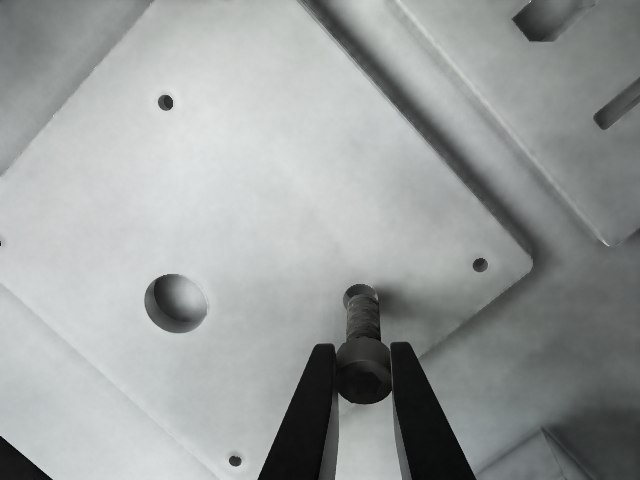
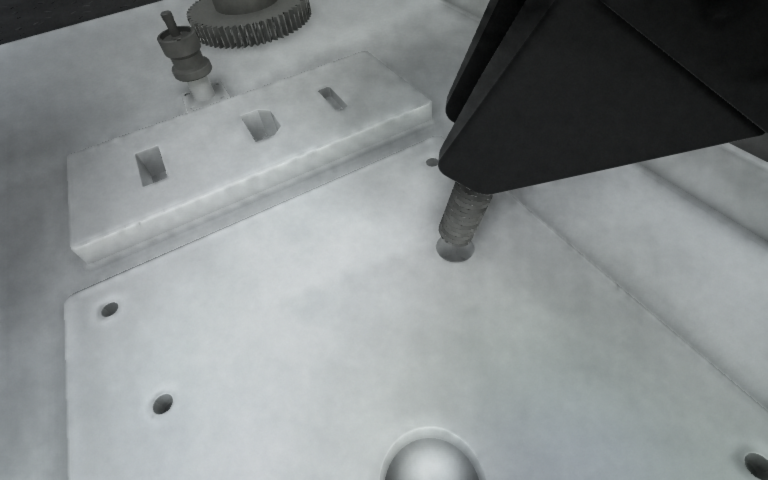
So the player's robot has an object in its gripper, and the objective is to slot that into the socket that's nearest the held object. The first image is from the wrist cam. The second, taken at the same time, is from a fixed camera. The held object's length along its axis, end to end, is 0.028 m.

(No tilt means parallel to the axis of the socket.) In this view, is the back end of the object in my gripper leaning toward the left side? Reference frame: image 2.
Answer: No

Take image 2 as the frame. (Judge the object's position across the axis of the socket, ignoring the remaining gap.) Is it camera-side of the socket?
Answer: No.

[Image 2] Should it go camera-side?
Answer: Yes.

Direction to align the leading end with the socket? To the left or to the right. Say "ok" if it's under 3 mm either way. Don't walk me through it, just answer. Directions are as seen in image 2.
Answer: ok
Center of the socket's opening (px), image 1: (360, 300)
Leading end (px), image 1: (363, 305)
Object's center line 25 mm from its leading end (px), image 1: (364, 372)
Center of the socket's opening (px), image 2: (455, 246)
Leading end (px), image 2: (454, 233)
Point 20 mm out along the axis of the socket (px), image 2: (460, 185)
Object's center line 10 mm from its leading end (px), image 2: (467, 204)
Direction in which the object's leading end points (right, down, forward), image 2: [-0.12, 0.60, 0.79]
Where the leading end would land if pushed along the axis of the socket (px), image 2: (454, 244)
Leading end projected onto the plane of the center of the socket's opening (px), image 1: (363, 299)

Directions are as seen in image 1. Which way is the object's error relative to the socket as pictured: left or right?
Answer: Right

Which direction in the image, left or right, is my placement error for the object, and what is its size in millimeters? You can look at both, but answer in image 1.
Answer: Right, 0.6 mm
